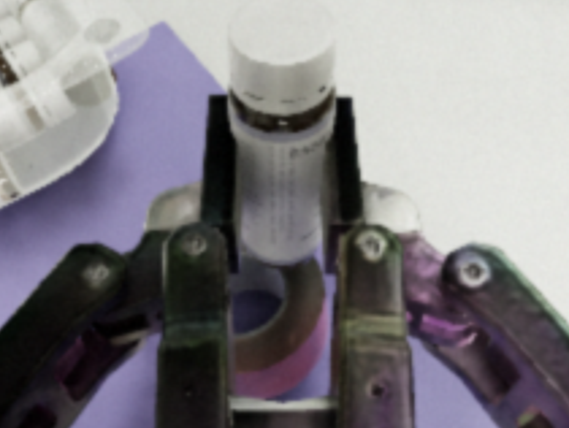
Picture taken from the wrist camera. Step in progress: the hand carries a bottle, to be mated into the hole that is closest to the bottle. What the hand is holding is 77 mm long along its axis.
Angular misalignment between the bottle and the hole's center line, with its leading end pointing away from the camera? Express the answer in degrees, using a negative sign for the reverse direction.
2
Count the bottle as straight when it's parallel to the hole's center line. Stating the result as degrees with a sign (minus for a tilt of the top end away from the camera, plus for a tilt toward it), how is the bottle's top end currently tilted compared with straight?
+2°
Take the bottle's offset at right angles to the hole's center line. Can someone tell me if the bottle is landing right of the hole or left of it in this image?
It's landing right of it.
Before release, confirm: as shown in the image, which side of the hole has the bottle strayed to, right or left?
Right
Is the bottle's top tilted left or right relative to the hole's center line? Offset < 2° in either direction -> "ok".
right
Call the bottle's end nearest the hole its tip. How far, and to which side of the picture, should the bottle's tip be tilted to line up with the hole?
6° to the right
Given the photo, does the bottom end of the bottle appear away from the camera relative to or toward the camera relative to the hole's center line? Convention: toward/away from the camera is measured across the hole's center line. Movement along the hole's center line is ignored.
away
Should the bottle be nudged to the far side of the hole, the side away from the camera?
No
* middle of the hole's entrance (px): [241, 292]
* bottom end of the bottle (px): [281, 237]
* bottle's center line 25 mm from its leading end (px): [281, 186]
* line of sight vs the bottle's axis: 32°
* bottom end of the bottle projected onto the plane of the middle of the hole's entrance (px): [286, 259]
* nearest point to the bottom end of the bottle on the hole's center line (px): [233, 271]
